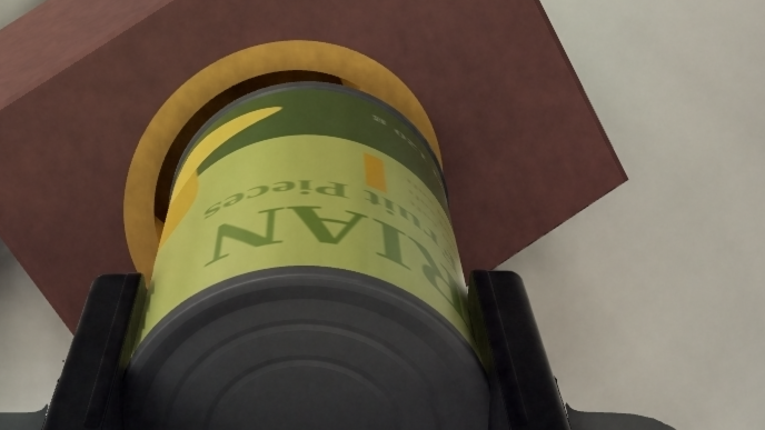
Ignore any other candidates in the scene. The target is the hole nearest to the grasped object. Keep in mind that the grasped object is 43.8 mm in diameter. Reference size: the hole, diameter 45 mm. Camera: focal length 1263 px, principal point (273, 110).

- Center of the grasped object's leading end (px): (308, 211)
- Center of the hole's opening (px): (288, 201)
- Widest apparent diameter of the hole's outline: 271 px
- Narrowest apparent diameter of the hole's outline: 244 px
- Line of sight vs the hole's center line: 25.1°
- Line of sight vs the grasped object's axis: 25.7°
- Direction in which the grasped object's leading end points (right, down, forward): [0.03, -0.36, 0.93]
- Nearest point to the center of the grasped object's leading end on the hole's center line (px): (306, 225)
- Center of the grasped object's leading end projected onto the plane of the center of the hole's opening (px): (290, 187)
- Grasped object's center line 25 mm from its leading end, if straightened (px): (356, 274)

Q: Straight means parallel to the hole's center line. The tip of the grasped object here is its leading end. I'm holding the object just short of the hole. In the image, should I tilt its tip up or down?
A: Down

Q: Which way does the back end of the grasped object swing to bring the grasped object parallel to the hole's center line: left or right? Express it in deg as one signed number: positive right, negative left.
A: 15.9

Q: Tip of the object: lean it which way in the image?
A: Left

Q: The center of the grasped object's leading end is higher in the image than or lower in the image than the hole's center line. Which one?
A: Higher

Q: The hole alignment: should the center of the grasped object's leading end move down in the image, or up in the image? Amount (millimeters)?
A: 2 mm down
